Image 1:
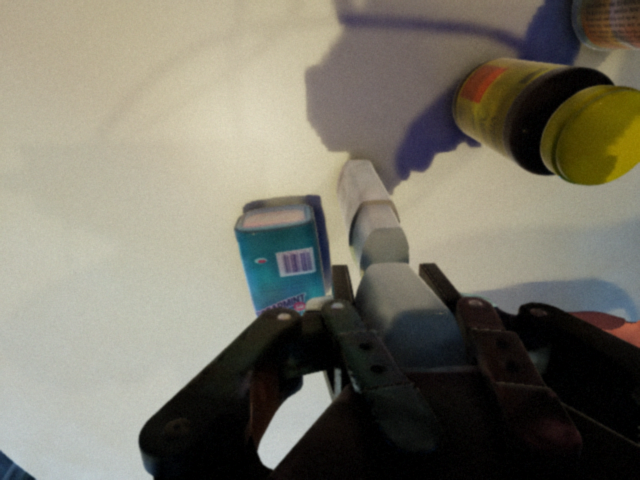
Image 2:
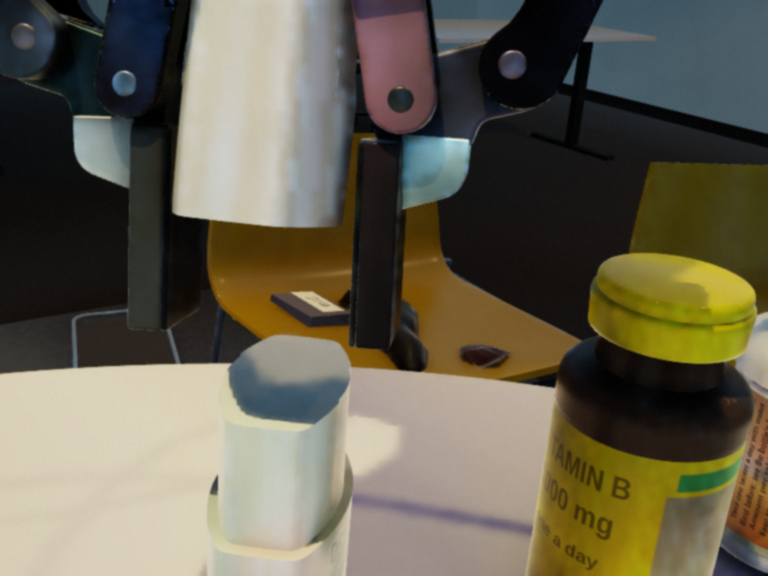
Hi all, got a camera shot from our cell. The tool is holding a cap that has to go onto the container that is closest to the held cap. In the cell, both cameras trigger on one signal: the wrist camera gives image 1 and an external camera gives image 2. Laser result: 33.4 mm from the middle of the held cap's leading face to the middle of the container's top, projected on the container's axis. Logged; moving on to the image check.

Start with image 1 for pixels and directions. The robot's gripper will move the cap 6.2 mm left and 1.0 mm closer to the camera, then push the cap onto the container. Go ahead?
Not yet. That move goes the wrong way. Swing the cap's tail end 6 degrees left and 15 degrees farther from the camera, pivoting on its leading end. Move the cap 6.2 mm right and 1.0 mm closer to the camera. Then guide it straight on.
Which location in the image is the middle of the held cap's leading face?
(387, 314)
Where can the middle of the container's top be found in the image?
(384, 263)
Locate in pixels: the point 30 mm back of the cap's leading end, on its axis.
(408, 354)
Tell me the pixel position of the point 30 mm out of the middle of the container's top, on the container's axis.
(399, 302)
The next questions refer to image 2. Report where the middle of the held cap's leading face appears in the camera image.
(260, 217)
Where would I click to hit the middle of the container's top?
(288, 376)
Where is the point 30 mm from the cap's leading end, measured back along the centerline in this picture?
(276, 50)
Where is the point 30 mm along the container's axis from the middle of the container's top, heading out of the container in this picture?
(293, 233)
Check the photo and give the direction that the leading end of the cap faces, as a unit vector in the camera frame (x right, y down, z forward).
[-0.11, 0.99, 0.11]
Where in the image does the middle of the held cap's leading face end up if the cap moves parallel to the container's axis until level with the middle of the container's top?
(256, 380)
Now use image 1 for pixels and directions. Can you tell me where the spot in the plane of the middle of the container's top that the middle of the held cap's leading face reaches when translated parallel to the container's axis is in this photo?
(373, 268)
